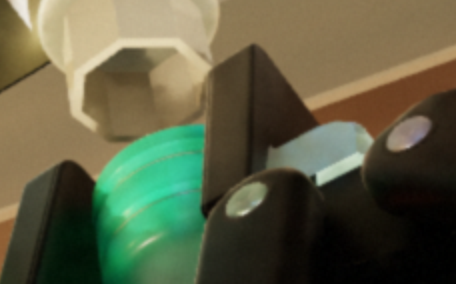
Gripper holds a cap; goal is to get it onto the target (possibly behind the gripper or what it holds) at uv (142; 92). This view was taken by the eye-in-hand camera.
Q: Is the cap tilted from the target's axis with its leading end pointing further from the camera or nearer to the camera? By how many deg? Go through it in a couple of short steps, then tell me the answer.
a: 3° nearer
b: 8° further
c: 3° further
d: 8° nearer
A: Leading end at (187, 194)
10 mm back along its center line: (198, 249)
If it were straight, that would be at (199, 252)
The difference has a component of 2.3 px nearer to the camera
At about 4.94 px/mm, that's 2.3 / 4.94 = 0.5 mm
Its back end leans asin(0.5 / 10) = 3° that way, so its leading end points further from the camera
=> c
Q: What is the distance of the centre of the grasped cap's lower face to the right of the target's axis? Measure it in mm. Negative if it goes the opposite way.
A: 3.1
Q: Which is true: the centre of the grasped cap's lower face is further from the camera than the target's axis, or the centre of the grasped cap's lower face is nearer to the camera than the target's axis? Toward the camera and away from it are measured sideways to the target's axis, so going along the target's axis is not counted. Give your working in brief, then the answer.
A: Leading end at (187, 194), target at (142, 92)
Gap along the axis ≈ 14.0 mm
Pushed straight on, it lands at (171, 121)
Its miss has a component of 34.1 px further from the camera
Scale that way ≈ 5.21 px/mm
Offset = 34.1 / 5.21 = 6.5 mm
=> further
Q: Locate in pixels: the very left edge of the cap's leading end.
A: (92, 213)
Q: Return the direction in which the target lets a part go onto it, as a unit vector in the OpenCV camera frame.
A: [-0.18, -0.73, 0.66]
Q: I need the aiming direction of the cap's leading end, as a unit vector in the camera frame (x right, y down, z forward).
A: [-0.17, -0.70, 0.69]
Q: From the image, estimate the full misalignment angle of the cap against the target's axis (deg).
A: 3°
